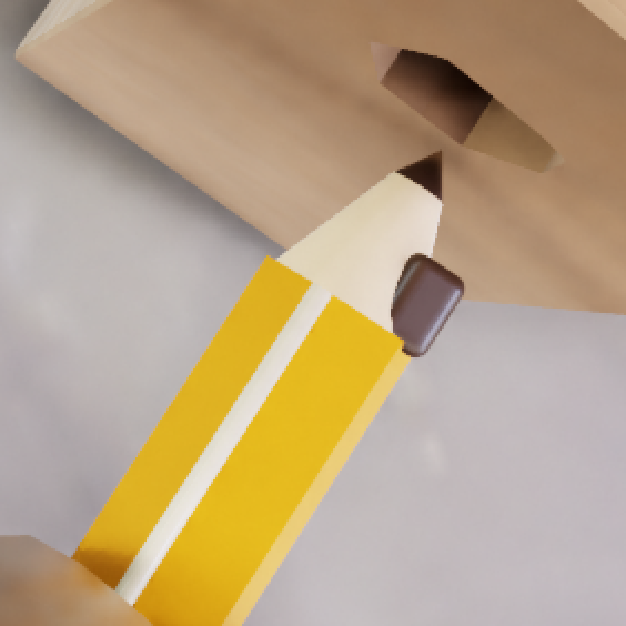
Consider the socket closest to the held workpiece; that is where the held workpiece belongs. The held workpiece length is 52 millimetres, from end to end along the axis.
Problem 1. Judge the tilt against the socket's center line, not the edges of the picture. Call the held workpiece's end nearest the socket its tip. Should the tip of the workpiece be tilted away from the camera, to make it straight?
Yes

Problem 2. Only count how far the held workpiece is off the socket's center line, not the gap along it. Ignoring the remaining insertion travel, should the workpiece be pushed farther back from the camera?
No.

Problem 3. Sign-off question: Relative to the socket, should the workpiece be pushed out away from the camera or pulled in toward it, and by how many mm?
In toward the camera, 8.7 mm

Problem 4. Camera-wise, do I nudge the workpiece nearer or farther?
nearer
